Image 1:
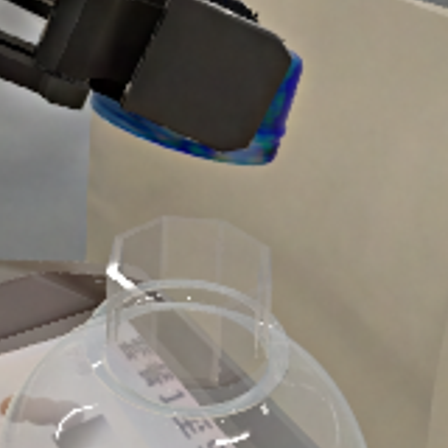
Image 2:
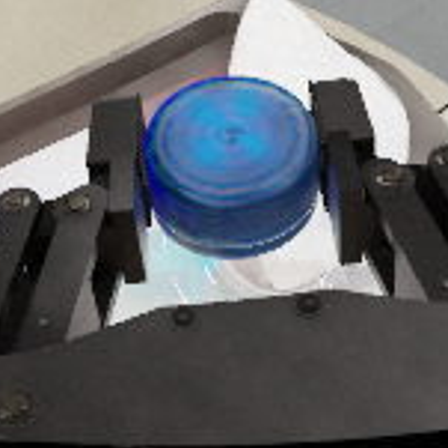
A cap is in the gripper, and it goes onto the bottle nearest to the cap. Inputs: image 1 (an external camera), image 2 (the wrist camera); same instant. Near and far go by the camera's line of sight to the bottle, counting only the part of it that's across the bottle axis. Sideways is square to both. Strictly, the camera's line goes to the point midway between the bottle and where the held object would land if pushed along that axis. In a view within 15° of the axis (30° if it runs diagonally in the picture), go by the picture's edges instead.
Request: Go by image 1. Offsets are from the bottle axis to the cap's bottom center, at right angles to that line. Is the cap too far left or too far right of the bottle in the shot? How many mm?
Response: Left, 2.3 mm

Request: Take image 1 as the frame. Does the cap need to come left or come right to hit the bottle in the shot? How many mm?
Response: Right, 2.3 mm

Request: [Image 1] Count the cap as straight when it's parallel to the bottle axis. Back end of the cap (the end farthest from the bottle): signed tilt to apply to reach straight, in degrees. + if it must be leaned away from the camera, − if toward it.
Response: -14°

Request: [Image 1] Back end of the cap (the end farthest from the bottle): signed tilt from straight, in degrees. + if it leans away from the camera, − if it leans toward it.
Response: 14°

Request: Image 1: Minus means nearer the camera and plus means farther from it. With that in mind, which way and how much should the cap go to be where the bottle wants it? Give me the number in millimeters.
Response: -16.7 mm

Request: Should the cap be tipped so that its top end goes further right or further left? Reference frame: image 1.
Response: left

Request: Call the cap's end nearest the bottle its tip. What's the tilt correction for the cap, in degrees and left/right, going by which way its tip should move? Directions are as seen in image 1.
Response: 14° right

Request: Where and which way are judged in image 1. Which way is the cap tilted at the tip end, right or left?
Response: Left
